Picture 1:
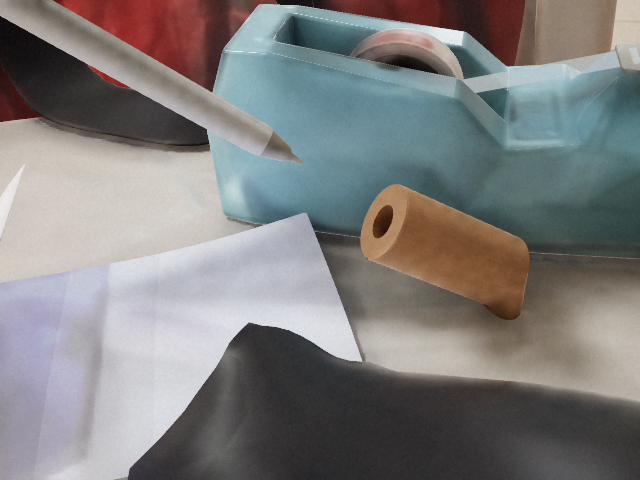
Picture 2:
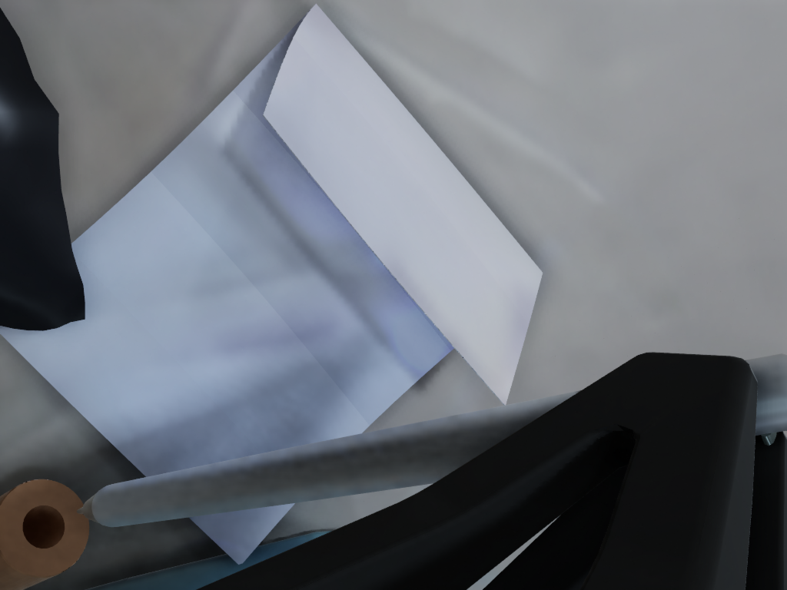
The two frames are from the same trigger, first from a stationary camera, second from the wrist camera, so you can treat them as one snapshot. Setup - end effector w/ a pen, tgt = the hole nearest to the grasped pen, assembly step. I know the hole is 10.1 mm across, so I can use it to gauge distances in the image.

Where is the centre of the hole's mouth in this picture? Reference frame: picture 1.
(382, 221)
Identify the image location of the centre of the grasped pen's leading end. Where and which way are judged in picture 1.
(302, 163)
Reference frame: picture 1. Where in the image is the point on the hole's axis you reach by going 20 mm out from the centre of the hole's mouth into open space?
(322, 196)
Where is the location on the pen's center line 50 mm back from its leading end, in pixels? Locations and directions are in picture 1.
(123, 62)
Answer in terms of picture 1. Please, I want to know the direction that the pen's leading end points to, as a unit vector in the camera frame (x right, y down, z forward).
[0.85, 0.45, 0.28]
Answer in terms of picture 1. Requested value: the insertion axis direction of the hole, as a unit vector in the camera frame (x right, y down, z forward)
[0.85, 0.33, 0.40]
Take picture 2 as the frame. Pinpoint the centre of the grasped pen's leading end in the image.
(78, 511)
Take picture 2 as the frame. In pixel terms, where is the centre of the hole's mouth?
(44, 526)
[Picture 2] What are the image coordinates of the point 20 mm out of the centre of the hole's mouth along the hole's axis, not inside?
(84, 505)
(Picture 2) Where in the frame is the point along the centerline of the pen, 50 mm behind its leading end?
(239, 484)
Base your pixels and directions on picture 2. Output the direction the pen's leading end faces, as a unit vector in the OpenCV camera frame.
[-0.77, 0.24, 0.59]
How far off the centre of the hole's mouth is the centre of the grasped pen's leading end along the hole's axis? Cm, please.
3.1 cm
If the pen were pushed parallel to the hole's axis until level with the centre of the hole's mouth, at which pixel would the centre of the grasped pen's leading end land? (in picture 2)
(14, 544)
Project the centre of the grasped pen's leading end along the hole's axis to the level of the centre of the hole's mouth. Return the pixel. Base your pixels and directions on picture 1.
(399, 205)
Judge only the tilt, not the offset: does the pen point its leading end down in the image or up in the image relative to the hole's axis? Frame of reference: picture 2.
up
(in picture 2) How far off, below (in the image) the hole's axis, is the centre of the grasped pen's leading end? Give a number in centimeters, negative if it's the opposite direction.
+0.1
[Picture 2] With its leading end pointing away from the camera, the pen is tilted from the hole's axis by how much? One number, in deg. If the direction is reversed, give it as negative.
-1
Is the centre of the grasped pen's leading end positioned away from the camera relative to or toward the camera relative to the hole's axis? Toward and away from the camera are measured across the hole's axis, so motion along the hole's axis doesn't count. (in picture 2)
toward
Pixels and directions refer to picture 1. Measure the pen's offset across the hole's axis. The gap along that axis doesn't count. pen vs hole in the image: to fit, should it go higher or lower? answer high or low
low
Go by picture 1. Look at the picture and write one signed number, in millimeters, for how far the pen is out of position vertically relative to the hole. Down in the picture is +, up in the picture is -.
-6 mm
